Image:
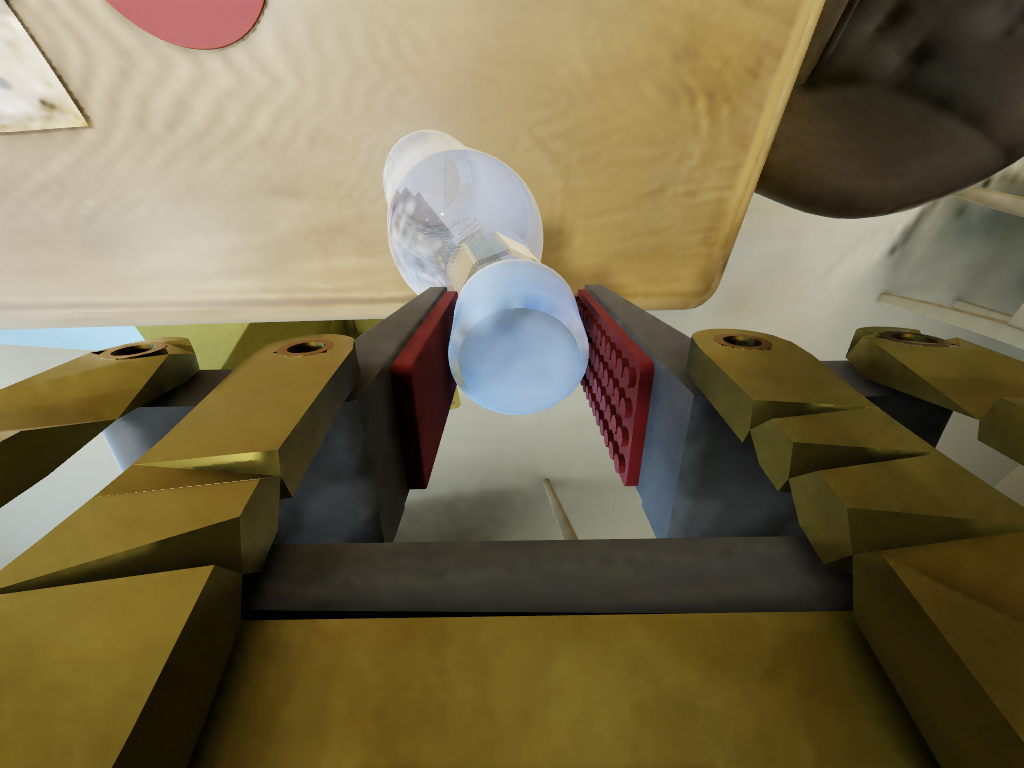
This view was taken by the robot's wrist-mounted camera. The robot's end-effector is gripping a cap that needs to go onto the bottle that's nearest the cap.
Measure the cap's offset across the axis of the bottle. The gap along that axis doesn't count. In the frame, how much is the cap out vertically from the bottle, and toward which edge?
1.8 mm, toward the bottom edge

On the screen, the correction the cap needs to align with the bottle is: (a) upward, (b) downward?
(a) upward

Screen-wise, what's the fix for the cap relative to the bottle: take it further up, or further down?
Take it further up on the screen.

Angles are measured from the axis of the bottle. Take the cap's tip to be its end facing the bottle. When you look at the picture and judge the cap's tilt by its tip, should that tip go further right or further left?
The tip should go further left.

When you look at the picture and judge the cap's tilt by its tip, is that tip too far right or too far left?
The tip is too far right.

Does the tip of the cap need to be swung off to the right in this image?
No.
